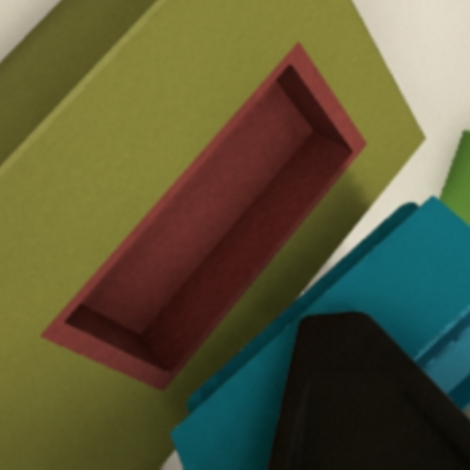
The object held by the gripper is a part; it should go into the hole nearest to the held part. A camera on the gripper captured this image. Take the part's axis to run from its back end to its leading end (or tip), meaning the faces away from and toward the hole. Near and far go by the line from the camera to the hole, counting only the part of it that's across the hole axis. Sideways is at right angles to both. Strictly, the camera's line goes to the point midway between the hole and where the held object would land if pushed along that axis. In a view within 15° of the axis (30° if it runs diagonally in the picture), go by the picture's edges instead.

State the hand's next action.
Swing the part's back end 11.5 degrees toward the top of the picture, pivoting on its leading end. Shift the part 2.2 mm toward the top of the picture and 16.3 mm to the near side. Then push it straight in.
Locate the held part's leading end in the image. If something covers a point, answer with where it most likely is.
(324, 323)
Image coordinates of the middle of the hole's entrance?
(227, 226)
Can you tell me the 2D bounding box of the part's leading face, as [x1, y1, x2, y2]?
[178, 195, 451, 435]
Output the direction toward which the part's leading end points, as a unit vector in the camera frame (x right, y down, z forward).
[-0.46, -0.51, 0.73]
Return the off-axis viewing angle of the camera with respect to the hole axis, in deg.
46.1 degrees
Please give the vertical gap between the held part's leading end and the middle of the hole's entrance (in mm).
22.6 mm
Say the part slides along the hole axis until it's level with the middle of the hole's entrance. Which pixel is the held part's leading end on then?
(258, 266)
